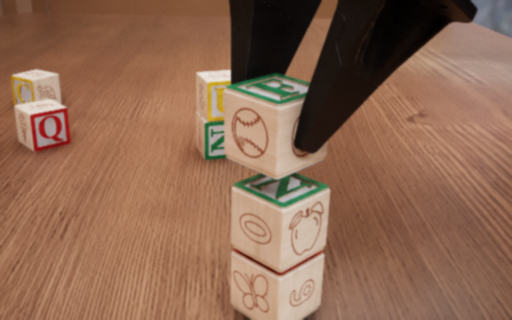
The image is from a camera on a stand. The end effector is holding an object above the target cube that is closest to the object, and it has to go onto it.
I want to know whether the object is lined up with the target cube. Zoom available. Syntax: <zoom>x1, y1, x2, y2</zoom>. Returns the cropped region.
<zoom>160, 60, 370, 270</zoom>
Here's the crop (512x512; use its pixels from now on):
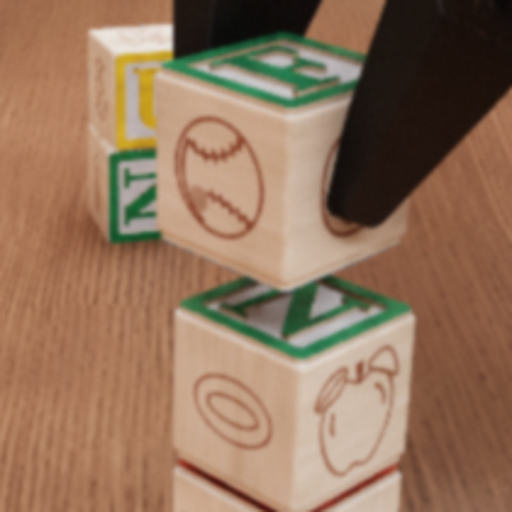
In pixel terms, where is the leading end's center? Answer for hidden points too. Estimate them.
(281, 240)
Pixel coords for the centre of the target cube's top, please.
(295, 305)
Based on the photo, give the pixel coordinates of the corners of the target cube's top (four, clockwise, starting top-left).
(174, 302), (290, 258), (415, 307), (301, 359)
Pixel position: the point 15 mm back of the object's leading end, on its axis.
(284, 154)
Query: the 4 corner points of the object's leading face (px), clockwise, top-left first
(156, 237), (278, 193), (405, 242), (284, 294)
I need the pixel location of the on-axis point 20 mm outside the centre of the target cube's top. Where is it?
(300, 194)
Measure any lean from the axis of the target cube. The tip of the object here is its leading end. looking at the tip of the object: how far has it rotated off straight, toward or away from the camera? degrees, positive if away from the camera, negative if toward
+2°
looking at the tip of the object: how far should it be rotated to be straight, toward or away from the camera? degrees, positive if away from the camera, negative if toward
-2°
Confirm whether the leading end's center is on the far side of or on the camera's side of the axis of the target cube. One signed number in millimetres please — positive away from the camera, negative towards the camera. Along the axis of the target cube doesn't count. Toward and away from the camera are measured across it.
-2
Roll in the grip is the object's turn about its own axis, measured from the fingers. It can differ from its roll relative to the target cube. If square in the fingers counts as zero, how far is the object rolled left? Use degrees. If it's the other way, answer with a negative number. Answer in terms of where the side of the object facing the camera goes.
1
